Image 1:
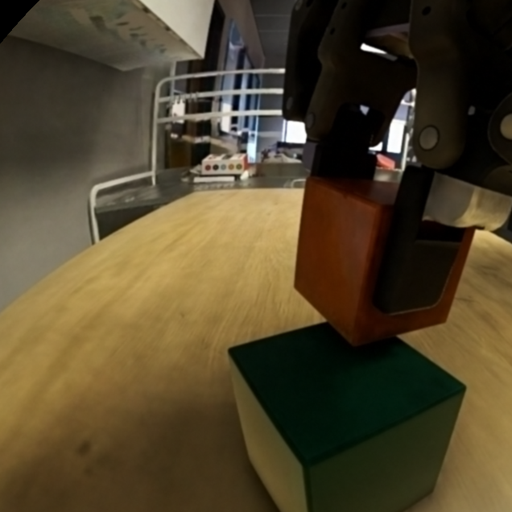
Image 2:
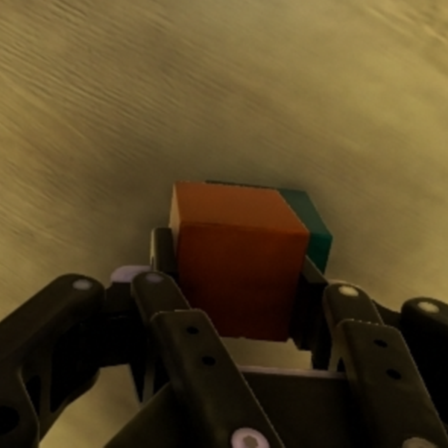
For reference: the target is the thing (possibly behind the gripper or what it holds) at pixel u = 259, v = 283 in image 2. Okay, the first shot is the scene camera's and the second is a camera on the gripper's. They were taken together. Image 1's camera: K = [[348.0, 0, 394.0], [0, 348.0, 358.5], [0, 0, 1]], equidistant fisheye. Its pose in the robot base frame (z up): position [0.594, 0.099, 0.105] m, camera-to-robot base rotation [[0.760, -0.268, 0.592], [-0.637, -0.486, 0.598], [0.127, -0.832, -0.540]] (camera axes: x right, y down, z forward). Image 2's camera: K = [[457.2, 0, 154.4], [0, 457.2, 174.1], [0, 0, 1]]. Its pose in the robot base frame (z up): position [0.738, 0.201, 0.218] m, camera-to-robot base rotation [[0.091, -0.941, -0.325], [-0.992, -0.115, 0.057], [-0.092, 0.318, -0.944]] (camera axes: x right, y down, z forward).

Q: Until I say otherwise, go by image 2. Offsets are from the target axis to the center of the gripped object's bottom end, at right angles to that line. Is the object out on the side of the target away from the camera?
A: No
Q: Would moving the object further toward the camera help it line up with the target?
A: No
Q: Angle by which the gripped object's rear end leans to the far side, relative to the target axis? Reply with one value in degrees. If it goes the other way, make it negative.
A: -1
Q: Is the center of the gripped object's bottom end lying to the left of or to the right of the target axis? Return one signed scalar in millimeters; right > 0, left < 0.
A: -12.3
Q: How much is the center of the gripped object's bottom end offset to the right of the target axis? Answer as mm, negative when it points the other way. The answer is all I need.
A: -12.3
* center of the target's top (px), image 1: (341, 365)
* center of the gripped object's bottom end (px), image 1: (368, 305)
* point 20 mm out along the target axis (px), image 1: (345, 297)
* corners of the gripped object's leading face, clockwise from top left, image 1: (292, 288), (379, 276), (446, 324), (353, 348)
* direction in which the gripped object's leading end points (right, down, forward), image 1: [-0.21, 0.80, 0.57]
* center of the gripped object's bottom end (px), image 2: (218, 231)
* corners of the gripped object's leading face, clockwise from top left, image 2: (174, 179), (277, 188), (260, 280), (163, 271)
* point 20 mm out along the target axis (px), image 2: (266, 313)
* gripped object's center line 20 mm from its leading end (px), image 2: (226, 255)
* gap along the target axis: 4.7 mm
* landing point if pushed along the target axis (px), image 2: (218, 226)
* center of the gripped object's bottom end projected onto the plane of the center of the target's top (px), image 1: (367, 317)
